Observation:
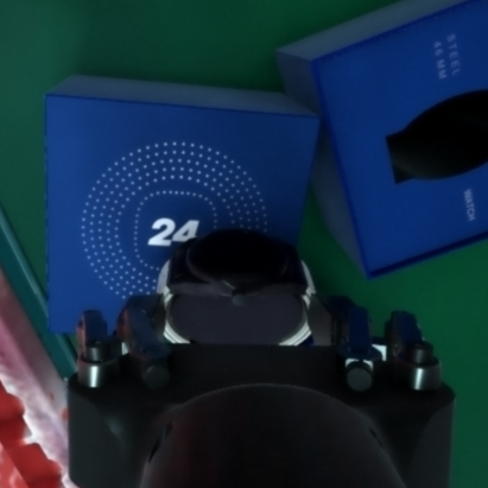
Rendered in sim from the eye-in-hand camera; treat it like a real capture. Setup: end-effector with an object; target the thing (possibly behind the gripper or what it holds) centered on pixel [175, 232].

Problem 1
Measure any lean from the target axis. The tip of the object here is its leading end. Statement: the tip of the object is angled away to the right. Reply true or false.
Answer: true
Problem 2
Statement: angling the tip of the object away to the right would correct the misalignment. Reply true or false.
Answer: false
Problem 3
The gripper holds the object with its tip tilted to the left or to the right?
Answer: The tip is tilted to the right.
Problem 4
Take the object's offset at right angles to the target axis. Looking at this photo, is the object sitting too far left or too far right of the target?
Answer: It's sitting too far right.
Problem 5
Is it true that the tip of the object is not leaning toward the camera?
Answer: No
